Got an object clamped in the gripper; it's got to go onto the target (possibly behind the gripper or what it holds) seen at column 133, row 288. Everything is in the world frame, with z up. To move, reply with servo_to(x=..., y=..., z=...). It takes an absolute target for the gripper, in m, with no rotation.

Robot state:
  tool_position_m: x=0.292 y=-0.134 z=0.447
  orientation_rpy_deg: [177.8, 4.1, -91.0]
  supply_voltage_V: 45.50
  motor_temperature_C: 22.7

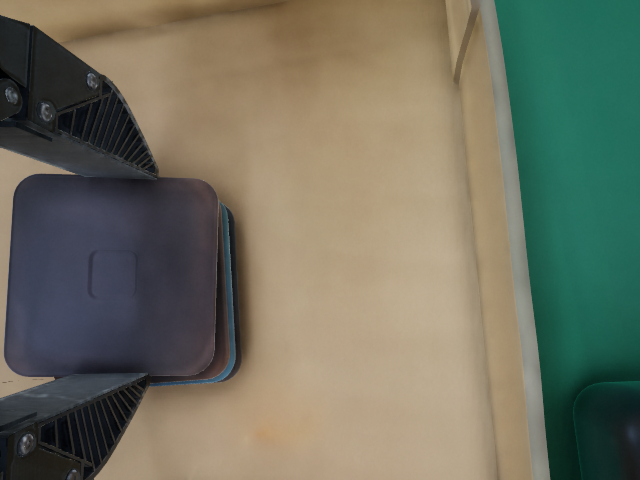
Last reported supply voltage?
45.50 V

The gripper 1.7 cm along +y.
servo_to(x=0.292, y=-0.117, z=0.447)

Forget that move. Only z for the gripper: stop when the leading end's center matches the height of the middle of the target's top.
servo_to(x=0.292, y=-0.134, z=0.435)
